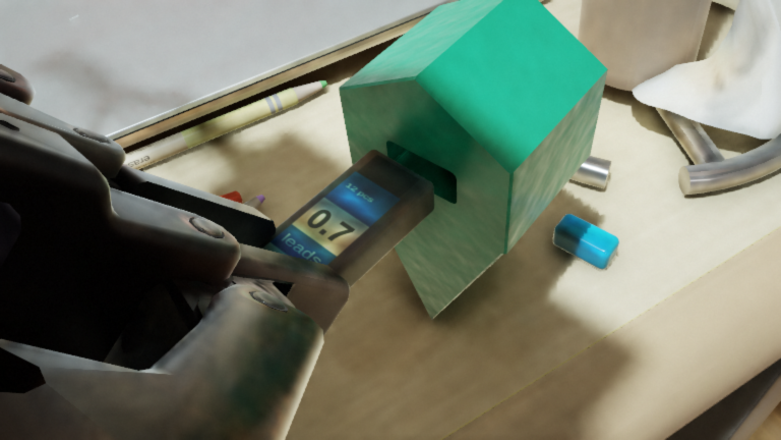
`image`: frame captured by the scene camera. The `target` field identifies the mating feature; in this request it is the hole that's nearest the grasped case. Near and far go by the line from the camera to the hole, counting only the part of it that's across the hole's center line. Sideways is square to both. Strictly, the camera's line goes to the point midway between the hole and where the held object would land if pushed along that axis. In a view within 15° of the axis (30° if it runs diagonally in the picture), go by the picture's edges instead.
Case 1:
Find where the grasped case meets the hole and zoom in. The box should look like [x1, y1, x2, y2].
[250, 60, 490, 300]
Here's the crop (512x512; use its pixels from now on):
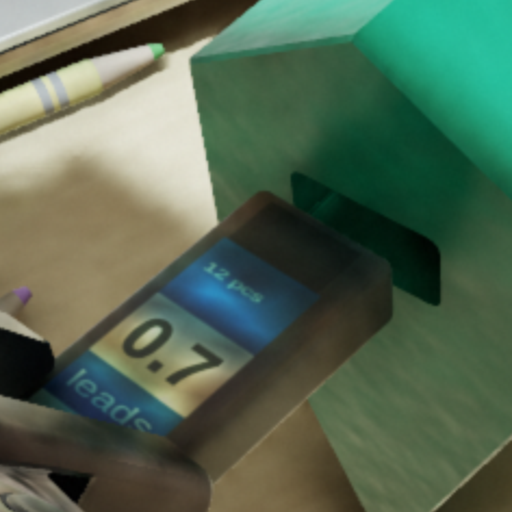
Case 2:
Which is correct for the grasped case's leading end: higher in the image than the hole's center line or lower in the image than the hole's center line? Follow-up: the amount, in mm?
higher, 1.7 mm
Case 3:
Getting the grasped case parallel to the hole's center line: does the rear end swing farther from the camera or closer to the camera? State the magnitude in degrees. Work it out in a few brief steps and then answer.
If it were straight, the grasped case would be seen about 60° from end-on
It's seen about 61° from end-on
Its rear end leans 61 - 60 = 1° farther from the camera, so its leading end points closer to the camera
Final answer: closer, 1°
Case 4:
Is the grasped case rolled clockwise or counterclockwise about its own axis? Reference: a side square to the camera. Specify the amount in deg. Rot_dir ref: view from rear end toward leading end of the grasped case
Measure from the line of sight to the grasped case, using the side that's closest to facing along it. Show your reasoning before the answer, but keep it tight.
Across its leading end, its midline runs from (266, 211) to (398, 290)
Square to the camera, that would run from (272, 182) to (388, 315)
So it's rolled about 34° counterclockwise
Final answer: counterclockwise, 34°
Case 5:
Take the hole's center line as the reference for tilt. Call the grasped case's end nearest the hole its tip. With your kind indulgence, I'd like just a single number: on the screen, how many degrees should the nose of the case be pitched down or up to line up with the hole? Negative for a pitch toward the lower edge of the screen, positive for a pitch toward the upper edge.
+3°
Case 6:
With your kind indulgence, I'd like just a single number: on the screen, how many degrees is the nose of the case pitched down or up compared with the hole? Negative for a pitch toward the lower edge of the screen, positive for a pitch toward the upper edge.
-3°
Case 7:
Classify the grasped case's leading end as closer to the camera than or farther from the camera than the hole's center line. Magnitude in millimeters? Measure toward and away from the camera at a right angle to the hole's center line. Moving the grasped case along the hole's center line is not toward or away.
farther, 2.4 mm
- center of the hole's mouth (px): (364, 238)
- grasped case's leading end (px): (330, 249)
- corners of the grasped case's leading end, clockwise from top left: (262, 180), (397, 259), (399, 319), (269, 240)
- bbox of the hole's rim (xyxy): [289, 167, 441, 310]
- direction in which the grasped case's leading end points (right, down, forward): [0.67, -0.60, 0.44]
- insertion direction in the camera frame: [0.63, -0.63, 0.45]
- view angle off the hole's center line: 58°
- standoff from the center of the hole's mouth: 2.5 mm
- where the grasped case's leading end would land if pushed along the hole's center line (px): (345, 235)
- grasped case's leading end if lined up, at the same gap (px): (350, 252)
